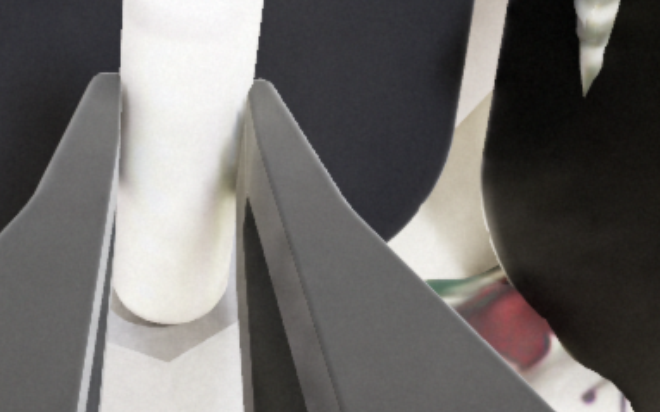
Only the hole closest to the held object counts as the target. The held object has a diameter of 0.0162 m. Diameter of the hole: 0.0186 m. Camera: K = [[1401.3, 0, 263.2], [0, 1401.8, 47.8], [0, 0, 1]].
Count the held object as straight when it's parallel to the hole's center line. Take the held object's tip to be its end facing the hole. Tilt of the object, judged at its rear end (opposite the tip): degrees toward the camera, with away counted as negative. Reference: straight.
2°
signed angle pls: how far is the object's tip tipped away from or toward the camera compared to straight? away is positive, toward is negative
+2°
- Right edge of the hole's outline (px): (228, 263)
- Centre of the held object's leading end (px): (168, 288)
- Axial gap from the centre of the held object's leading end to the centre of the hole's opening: 2.5 mm
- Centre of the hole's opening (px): (165, 276)
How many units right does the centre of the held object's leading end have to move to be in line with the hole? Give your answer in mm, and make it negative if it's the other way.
-0.2
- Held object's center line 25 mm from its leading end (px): (179, 161)
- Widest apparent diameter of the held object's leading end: 103 px
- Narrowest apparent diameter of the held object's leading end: 80 px
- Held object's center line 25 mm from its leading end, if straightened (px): (144, 160)
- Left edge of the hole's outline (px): (101, 289)
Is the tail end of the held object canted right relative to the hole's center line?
Yes
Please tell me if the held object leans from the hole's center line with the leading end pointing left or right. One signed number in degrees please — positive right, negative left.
-10
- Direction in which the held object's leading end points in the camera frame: [-0.10, 0.76, 0.64]
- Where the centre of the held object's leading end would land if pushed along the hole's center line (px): (170, 299)
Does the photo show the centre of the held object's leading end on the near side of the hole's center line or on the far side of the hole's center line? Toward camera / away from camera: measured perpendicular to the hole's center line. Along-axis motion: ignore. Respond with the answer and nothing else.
Near side
